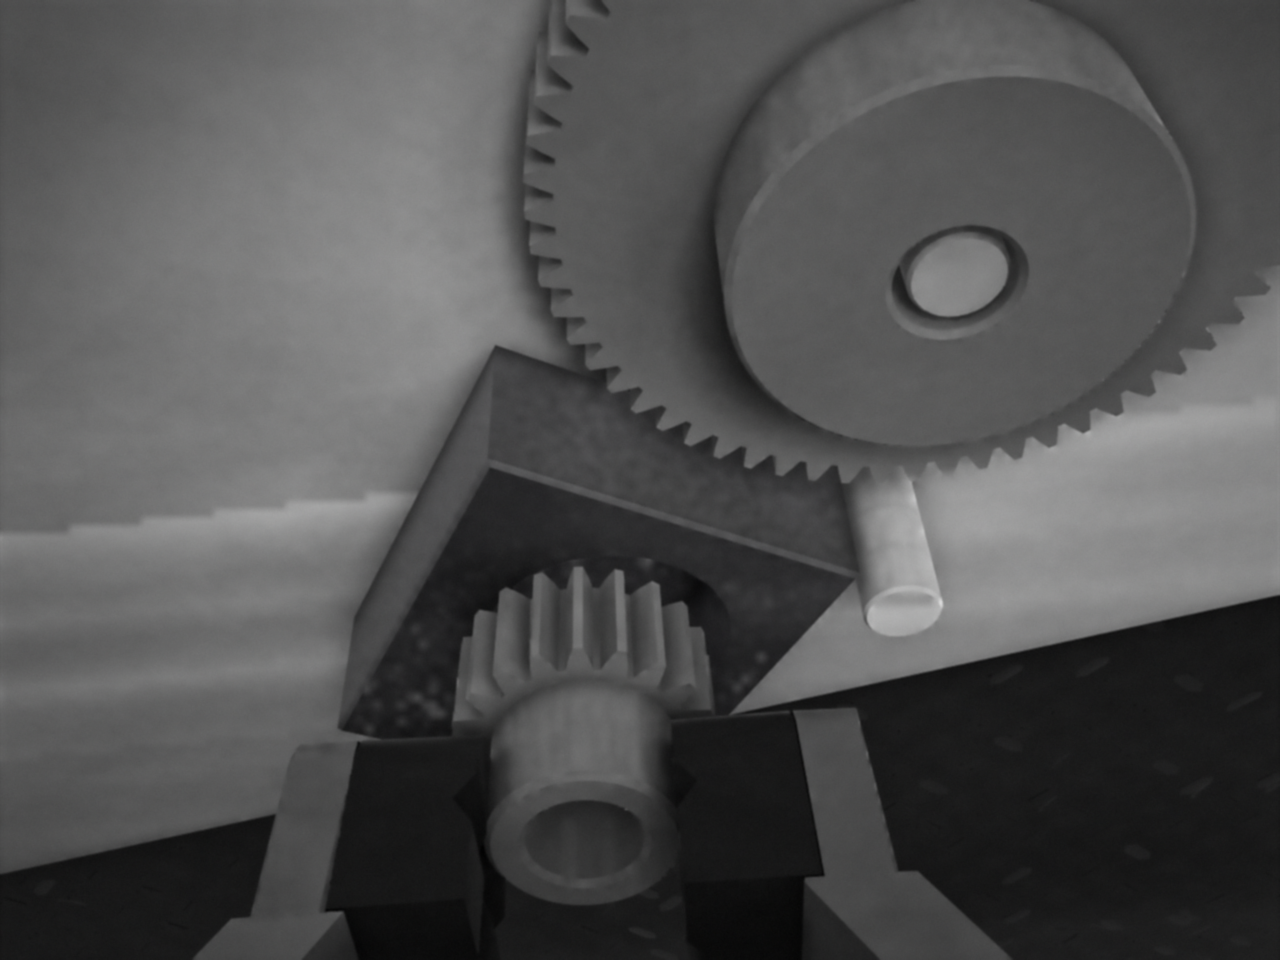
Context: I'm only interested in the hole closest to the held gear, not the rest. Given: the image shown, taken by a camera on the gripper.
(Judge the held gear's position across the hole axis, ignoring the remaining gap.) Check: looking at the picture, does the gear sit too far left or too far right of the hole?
Too far left
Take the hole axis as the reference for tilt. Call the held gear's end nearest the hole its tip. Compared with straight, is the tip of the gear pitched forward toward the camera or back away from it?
The tip is pitched back away from the camera.
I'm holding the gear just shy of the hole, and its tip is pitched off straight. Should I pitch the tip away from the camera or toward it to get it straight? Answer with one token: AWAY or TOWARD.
TOWARD
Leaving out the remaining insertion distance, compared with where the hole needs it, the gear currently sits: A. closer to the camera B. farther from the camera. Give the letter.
A
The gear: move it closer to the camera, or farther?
Farther
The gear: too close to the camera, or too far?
Too close
